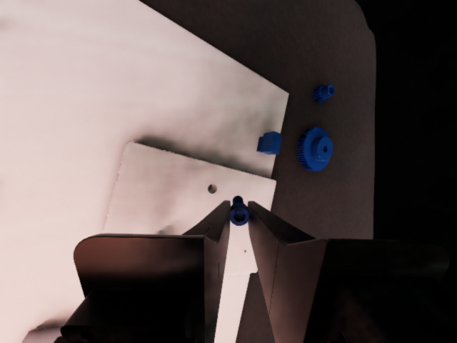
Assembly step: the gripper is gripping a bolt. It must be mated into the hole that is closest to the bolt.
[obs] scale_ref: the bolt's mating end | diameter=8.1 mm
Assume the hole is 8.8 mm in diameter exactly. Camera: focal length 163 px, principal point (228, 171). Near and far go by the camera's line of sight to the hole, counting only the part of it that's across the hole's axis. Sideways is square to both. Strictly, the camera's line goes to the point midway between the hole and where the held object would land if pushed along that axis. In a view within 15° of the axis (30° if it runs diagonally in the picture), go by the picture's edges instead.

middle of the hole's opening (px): (212, 188)
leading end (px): (237, 200)
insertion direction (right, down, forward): [-0.44, -0.05, 0.89]
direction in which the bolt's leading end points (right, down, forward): [0.02, -0.18, 0.98]
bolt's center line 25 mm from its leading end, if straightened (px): (256, 208)
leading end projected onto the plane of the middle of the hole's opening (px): (221, 193)

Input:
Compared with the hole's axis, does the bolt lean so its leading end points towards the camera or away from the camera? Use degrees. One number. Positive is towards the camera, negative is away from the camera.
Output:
-22

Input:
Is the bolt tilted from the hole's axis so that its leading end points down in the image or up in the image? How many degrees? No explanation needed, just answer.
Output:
up, 18°

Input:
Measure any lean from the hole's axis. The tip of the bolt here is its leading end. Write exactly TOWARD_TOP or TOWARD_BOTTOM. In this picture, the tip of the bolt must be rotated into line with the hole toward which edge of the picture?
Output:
TOWARD_BOTTOM

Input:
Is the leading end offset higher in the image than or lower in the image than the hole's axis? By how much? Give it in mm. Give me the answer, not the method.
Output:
lower, 1 mm

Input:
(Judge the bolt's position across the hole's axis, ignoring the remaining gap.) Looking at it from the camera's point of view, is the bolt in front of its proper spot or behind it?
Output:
behind
